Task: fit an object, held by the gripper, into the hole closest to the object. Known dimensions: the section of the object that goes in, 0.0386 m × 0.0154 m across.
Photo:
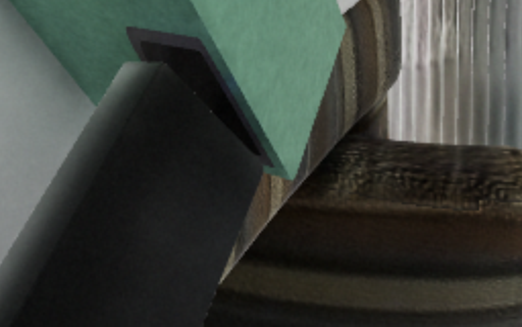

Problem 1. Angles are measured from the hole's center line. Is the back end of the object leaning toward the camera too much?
No
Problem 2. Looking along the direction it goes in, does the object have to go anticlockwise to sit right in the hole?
No
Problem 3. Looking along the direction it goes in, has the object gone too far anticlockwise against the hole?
Yes
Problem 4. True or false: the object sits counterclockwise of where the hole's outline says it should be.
True.
